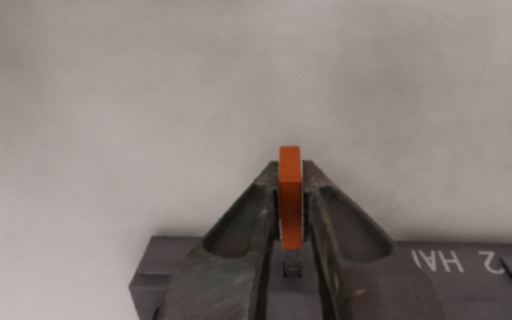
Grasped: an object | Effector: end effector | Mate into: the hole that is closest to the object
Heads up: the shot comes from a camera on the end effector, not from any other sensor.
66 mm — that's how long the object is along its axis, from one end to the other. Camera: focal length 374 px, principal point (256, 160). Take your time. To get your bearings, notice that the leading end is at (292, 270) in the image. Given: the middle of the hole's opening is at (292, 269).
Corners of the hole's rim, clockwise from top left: (282, 261), (301, 262), (302, 277), (282, 276)
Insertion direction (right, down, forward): [0.05, 0.86, 0.51]
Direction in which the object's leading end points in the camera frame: [0.08, 0.77, 0.63]
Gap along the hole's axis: 3.7 mm

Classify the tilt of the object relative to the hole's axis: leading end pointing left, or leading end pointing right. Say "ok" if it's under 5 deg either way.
ok

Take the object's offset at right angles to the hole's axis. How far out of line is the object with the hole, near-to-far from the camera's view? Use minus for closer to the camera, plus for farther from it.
-4.1 mm

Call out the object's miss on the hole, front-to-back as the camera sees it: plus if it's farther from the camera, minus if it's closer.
-4.1 mm

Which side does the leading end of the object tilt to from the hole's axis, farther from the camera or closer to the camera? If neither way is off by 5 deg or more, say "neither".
Farther
